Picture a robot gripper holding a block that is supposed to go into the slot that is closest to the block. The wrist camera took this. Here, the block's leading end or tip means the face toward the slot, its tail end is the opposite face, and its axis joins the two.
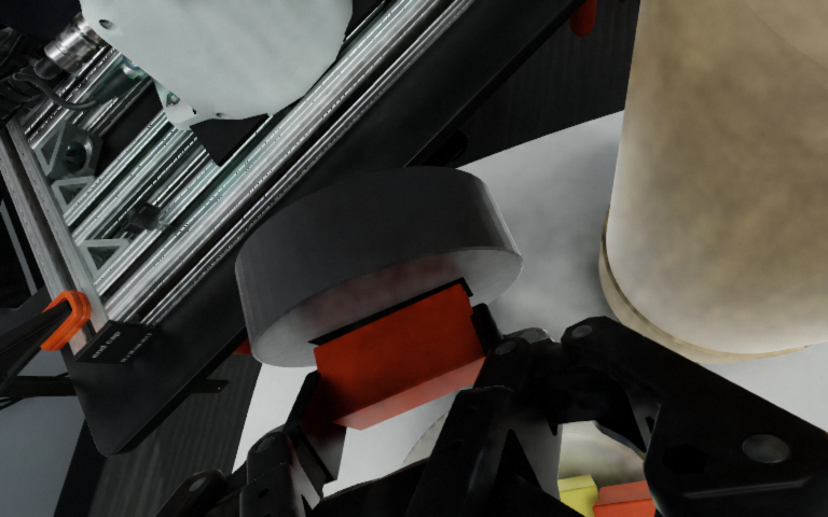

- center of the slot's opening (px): [394, 317]
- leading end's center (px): [397, 326]
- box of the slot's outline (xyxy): [306, 276, 473, 351]
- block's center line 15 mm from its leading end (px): [408, 362]
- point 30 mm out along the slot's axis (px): [420, 392]
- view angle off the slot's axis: 75°
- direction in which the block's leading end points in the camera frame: [-0.31, -0.80, 0.52]
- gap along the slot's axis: 4.4 mm
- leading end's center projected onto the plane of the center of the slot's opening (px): [393, 316]

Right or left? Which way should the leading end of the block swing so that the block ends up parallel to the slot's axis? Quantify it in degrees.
0°

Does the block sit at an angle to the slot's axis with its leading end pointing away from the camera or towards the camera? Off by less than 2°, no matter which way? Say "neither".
away

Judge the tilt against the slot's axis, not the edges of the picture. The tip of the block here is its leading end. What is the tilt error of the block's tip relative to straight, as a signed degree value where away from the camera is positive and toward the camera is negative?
+9°

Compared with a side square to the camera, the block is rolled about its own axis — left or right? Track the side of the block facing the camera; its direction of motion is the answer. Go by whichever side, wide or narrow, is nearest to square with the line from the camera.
left

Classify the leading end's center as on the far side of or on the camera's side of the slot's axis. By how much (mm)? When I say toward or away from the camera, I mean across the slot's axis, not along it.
2.2 mm to the camera's side
